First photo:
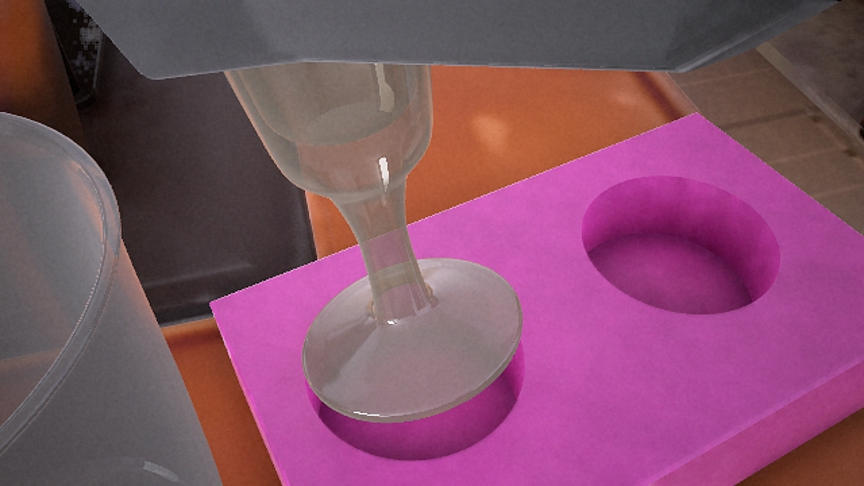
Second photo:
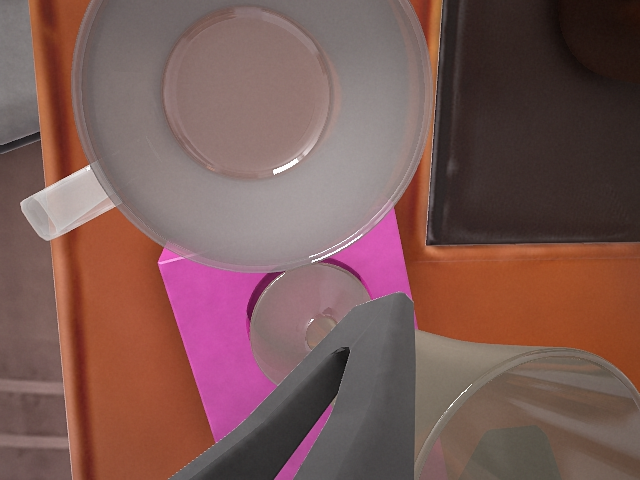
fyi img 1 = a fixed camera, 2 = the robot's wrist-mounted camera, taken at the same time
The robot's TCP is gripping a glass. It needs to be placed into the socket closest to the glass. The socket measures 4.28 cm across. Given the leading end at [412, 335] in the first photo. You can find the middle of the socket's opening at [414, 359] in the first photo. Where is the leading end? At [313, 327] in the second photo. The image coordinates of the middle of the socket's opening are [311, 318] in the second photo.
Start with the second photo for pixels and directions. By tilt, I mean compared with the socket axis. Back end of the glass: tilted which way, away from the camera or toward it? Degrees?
Toward the camera, 4.3°
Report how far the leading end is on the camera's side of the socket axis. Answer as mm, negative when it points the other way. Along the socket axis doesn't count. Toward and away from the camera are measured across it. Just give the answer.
0
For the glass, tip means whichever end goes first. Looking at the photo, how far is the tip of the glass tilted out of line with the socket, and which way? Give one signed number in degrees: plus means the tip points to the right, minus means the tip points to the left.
-15.0°
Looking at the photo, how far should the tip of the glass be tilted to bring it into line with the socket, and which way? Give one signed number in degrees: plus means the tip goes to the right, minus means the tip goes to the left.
15.0°
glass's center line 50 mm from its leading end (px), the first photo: [333, 91]
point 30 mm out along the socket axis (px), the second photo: [324, 358]
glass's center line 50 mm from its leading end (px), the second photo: [385, 375]
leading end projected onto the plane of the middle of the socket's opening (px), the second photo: [310, 318]
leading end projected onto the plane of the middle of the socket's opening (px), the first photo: [414, 360]
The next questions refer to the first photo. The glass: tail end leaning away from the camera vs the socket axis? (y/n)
yes
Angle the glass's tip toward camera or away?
away
